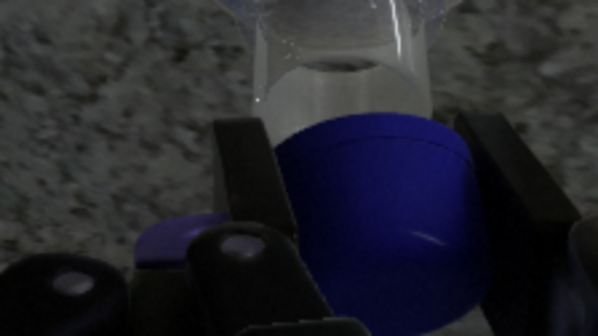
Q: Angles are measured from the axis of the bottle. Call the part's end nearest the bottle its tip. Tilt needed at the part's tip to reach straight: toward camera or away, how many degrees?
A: Away, 7°

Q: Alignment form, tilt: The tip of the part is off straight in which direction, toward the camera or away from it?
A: The tip is off straight by 7° toward the camera.

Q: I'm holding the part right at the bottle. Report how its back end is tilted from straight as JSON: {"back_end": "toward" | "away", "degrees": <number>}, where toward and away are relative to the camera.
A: {"back_end": "away", "degrees": 7}

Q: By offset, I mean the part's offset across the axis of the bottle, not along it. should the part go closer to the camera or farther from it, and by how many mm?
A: closer to the camera, 4.9 mm

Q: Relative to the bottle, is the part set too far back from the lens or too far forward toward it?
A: Too far back from the lens, 4.9 mm.

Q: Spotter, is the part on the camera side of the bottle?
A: No

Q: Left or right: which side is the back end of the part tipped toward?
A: Right

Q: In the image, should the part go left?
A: Yes

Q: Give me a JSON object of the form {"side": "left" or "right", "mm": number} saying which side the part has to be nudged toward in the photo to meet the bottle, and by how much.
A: {"side": "left", "mm": 2.8}

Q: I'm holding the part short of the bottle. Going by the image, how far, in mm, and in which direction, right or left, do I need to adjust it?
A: 2.8 mm, left
